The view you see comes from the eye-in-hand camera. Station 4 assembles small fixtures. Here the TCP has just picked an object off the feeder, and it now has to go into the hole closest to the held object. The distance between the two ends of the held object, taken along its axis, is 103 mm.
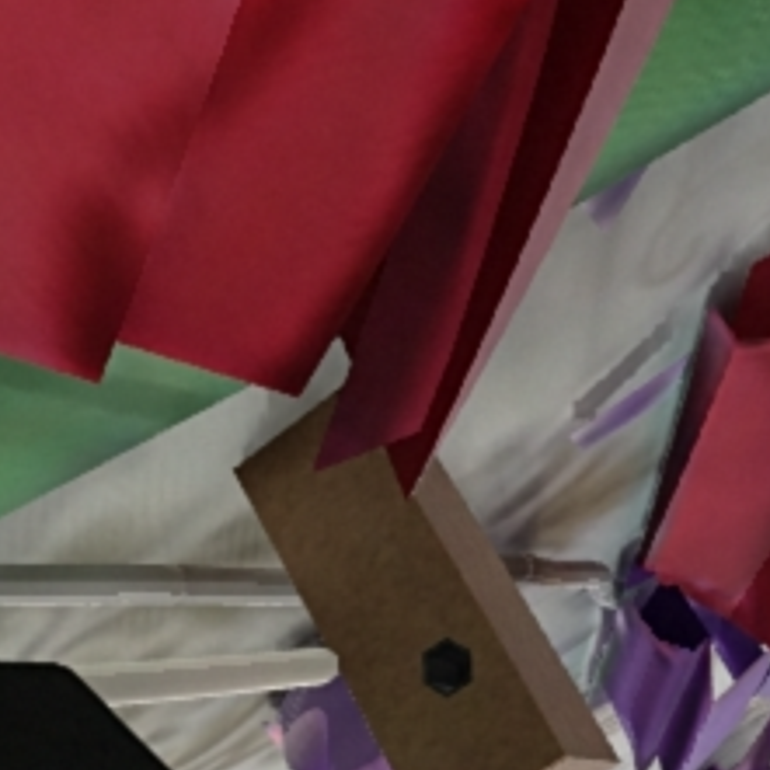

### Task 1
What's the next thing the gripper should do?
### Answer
Tilt the object's tail end 10° toward the top of the picture and 6° nearer to the camera, pivoting on its leading end. Move the object 3 mm toward the top of the picture and 9 mm nearer to the camera. Then slide it straight in.

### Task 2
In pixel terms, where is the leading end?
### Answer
(326,665)

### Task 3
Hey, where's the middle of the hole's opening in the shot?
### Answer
(447,667)

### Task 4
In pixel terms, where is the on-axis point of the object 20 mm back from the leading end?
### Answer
(223,675)

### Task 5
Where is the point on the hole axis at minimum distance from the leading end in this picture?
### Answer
(403,656)

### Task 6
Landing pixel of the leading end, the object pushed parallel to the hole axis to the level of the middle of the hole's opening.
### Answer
(375,676)
